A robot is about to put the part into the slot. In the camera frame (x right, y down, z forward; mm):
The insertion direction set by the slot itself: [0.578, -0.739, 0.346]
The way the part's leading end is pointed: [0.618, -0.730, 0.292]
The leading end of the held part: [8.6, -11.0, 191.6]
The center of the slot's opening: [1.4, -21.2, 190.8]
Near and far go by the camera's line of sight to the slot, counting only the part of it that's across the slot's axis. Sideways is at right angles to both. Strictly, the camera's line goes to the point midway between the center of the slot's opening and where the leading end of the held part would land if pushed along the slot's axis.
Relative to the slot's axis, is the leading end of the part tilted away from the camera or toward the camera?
Toward
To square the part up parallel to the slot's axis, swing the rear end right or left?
Right
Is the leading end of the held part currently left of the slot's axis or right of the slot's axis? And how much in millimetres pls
Right, 12 mm
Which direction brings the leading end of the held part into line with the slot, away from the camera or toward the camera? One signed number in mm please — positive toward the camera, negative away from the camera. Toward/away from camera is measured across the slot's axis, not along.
+2
